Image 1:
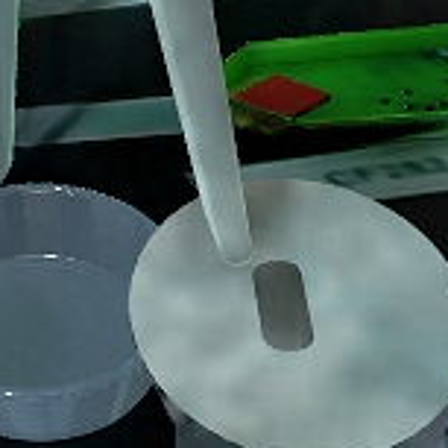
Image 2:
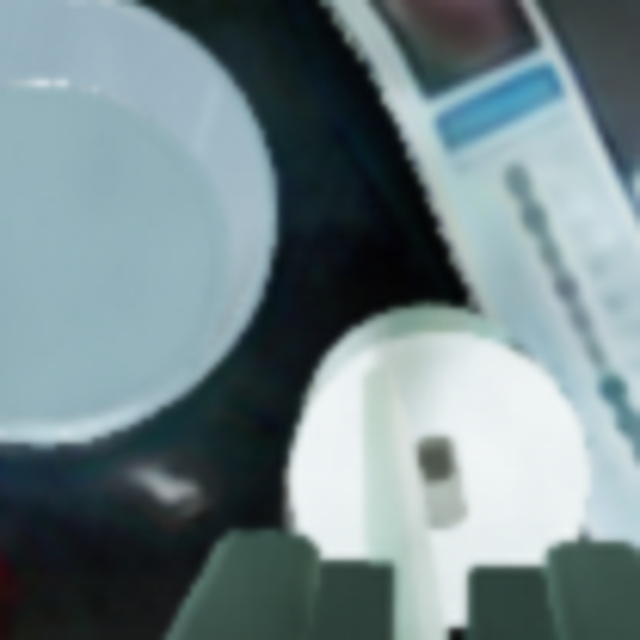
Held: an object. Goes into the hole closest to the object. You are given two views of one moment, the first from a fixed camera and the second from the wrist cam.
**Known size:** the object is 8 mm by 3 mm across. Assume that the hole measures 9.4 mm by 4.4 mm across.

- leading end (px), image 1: (228, 232)
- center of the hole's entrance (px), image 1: (282, 304)
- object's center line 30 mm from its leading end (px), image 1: (193, 70)
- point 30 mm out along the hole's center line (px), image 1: (263, 136)
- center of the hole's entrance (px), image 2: (440, 482)
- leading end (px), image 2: (387, 407)
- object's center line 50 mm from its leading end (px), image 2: (398, 525)
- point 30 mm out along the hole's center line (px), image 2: (453, 540)
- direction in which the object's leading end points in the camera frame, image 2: [-0.02, -0.26, 0.97]
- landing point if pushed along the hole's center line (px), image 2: (387, 406)
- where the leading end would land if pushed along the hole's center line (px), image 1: (228, 234)

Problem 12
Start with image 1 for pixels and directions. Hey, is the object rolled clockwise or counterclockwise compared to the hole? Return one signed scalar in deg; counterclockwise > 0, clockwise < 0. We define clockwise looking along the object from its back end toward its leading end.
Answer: 12

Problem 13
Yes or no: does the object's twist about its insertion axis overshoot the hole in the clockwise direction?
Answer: No

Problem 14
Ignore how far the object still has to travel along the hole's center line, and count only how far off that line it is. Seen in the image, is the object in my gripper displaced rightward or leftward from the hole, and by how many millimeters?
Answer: Leftward, 4 mm

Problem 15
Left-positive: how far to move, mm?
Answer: -4 mm

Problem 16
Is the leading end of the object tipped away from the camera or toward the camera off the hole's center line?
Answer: away

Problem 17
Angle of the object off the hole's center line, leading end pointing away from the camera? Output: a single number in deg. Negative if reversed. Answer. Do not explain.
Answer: 3

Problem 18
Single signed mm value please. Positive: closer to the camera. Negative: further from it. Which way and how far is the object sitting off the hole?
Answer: -8

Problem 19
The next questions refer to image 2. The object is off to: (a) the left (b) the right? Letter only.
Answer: a

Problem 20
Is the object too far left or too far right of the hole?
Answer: left
